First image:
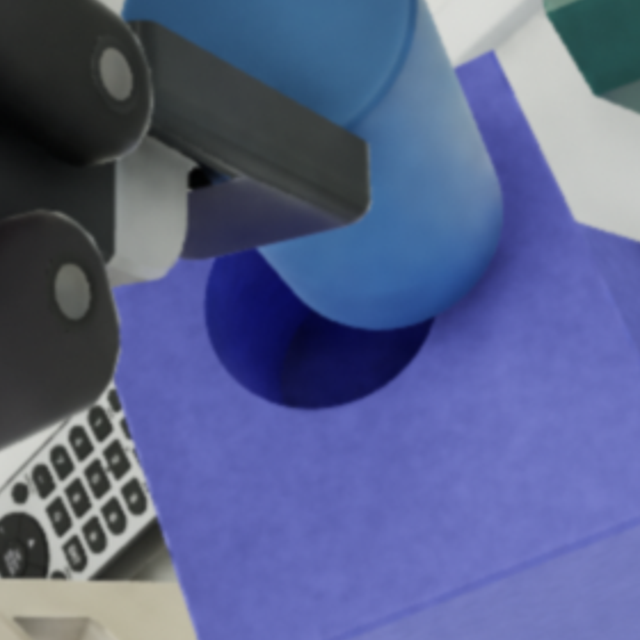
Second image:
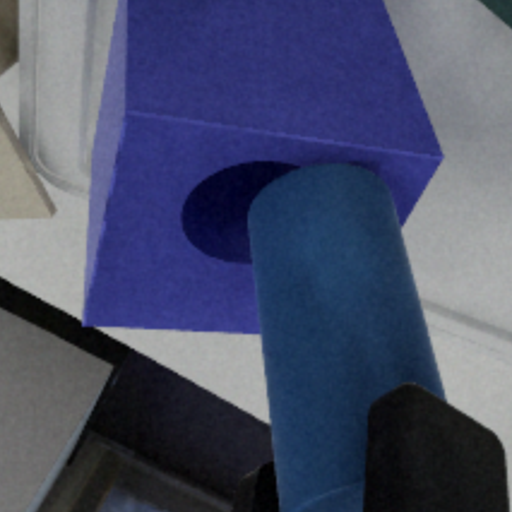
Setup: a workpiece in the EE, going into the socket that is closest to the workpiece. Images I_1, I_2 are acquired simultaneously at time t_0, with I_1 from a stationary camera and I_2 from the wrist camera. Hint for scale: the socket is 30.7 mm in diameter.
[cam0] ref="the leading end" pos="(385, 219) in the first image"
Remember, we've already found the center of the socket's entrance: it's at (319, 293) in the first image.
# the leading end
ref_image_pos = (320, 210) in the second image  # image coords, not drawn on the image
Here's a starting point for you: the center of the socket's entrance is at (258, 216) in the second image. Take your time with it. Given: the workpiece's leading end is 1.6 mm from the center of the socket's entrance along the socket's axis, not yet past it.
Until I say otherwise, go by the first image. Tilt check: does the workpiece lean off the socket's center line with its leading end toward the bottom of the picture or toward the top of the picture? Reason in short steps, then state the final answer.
Leading end at (385, 219)
50 mm back along its center line: (289, 58)
If it were straight, that would be at (273, 36)
The difference has a component of 24.3 px toward the bottom of the picture
At about 8.77 px/mm, that's 24.3 / 8.77 = 2.8 mm
Its back end leans asin(2.8 / 50) = 3° that way, so its leading end points toward the top of the picture
So: Up

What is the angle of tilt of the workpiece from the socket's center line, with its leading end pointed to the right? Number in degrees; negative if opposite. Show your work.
Leading end at (385, 219)
50 mm back along its center line: (289, 58)
If it were straight, that would be at (273, 36)
The difference has a component of 15.0 px to the right
At about 9.75 px/mm, that's 15.0 / 9.75 = 1.5 mm
Its back end leans asin(1.5 / 50) = 2° that way, so its leading end points to the left
So: -2

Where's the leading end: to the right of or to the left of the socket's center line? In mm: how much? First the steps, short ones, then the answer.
Leading end at (385, 219), socket at (319, 293)
Gap along the axis ≈ 1.6 mm
Pushed straight in, it lands at (388, 223)
Its miss has a component of 72.9 px to the right
Scale that way ≈ 7.78 px/mm
Offset = 72.9 / 7.78 = 9.4 mm
So: Right, 9.4 mm

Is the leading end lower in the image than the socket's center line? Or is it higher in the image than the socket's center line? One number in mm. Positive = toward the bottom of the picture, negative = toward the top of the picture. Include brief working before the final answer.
Leading end at (385, 219), socket at (319, 293)
Gap along the axis ≈ 1.6 mm
Pushed straight in, it lands at (388, 223)
Its miss has a component of 60.2 px toward the top of the picture
Scale that way ≈ 7.28 px/mm
Offset = 60.2 / 7.28 = 8.3 mm
So: -8.3
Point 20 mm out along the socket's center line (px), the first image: (274, 237)
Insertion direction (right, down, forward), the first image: [0.36, 0.32, 0.87]
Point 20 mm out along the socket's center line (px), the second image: (269, 296)
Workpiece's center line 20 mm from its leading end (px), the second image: (336, 294)
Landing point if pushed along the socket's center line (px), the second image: (319, 205)

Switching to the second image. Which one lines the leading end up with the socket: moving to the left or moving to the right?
Left

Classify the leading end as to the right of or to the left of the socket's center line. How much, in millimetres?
Right, 12.5 mm
